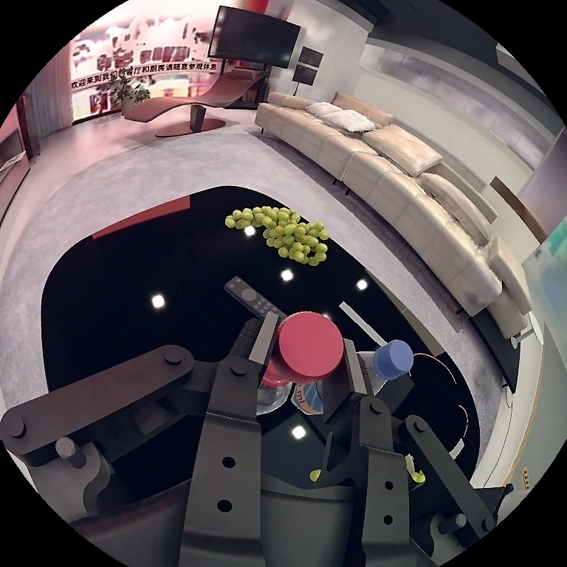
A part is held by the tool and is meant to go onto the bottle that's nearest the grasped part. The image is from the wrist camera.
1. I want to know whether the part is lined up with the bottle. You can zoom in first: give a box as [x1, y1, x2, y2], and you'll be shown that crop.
[230, 270, 370, 410]
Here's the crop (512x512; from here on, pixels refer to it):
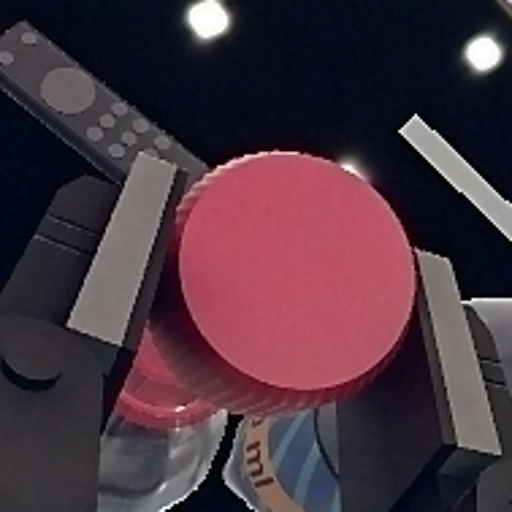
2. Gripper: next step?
Swing the part's back end 3° to the right and 5° toward the top of the picture, pivoting on its lower end. Shift the part 8 mm toward the top of the picture. Then push it straight on.
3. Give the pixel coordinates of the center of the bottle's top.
(186, 321)
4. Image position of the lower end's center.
(262, 300)
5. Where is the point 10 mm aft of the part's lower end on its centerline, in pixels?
(285, 280)
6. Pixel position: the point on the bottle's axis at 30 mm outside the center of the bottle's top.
(238, 259)
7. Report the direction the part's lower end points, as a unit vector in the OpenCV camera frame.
[-0.19, 0.50, 0.84]
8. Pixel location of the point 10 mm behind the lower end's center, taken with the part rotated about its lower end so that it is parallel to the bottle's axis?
(290, 273)
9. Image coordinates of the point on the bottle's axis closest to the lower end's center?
(254, 241)
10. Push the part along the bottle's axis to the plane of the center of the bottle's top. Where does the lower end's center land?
(191, 367)
